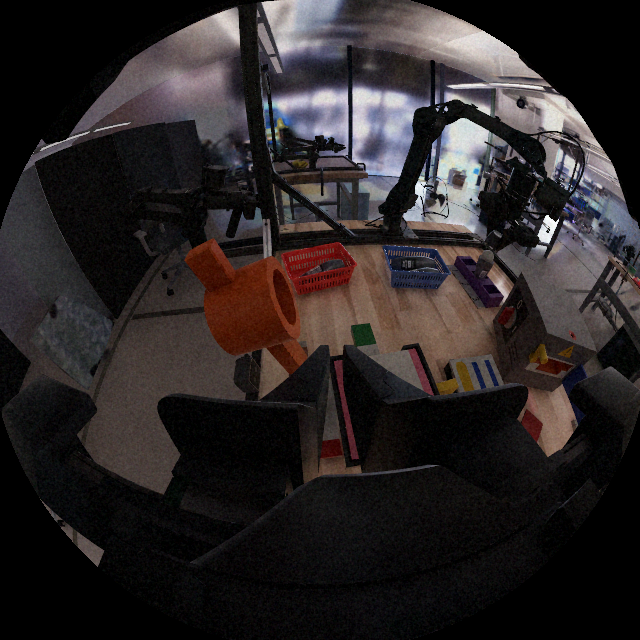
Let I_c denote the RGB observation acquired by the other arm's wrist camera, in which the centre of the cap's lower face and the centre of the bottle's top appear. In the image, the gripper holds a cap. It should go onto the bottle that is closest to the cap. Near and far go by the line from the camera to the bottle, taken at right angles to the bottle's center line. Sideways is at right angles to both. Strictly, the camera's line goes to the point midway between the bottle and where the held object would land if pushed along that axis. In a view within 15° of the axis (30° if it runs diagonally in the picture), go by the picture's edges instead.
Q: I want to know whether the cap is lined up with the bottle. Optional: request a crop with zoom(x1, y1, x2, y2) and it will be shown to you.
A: zoom(440, 190, 540, 290)
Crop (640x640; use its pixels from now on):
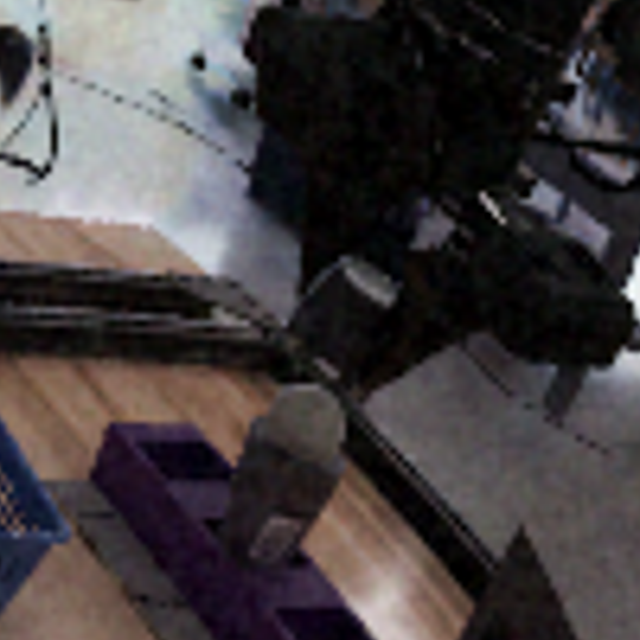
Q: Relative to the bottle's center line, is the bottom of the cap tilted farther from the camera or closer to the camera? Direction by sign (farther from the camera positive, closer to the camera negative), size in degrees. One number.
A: 5
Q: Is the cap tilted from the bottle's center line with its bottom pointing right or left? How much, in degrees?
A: Left, 7°
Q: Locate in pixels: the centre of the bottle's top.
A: [320, 390]
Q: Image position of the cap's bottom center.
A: [339, 344]
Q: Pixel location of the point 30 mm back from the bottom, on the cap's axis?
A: [371, 284]
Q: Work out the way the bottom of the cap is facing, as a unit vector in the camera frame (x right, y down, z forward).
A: [0.02, 0.55, 0.84]
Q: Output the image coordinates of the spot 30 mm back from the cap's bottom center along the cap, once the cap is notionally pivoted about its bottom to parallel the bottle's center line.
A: [364, 277]
